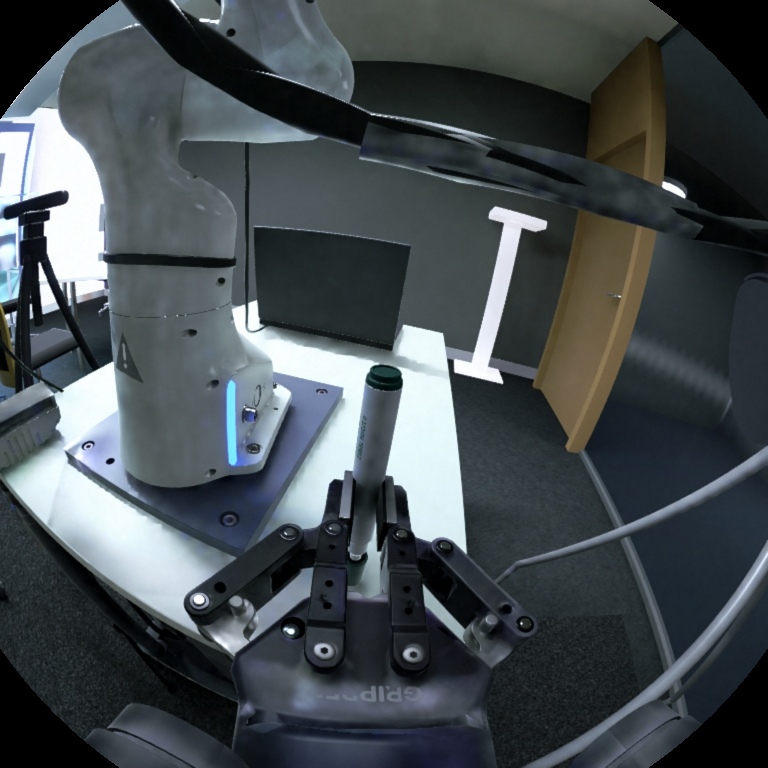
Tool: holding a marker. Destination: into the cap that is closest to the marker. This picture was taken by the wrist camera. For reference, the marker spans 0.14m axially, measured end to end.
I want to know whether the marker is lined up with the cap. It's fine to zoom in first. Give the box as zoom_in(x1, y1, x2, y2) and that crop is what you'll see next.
zoom_in(300, 510, 400, 610)
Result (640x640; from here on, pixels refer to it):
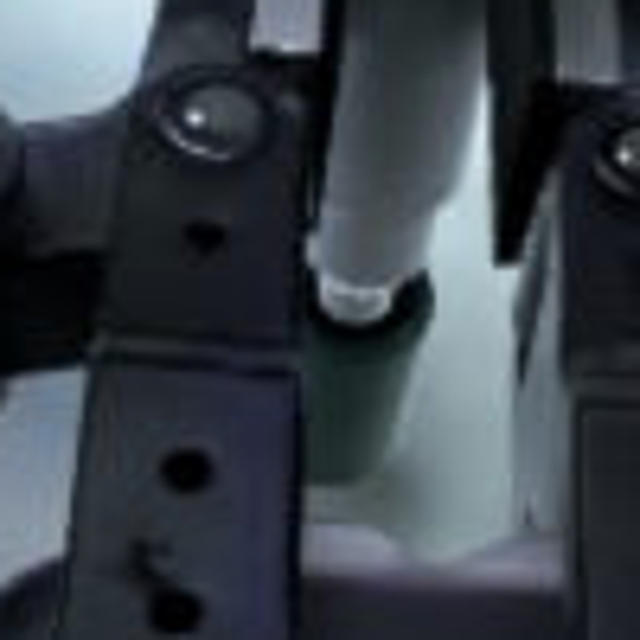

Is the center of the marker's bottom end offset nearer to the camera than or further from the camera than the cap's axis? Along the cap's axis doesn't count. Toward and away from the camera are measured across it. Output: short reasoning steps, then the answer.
Bottom at [351, 317], cap at [356, 290]
Gap along the axis ≈ 3.5 mm
Pushed straight in, it lands at [348, 334]
Its miss has a component of 44.5 px nearer to the camera
Scale that way ≈ 7.27 px/mm
Offset = 44.5 / 7.27 = 6.1 mm
Answer: Nearer

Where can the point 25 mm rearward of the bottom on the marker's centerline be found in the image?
[374, 183]

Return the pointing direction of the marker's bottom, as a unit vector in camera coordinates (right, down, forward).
[-0.15, 0.90, 0.42]

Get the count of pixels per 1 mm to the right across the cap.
9.1

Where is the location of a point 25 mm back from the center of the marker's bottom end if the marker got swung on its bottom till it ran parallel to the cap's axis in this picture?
[377, 183]

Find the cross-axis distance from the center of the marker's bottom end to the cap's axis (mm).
6.1 mm
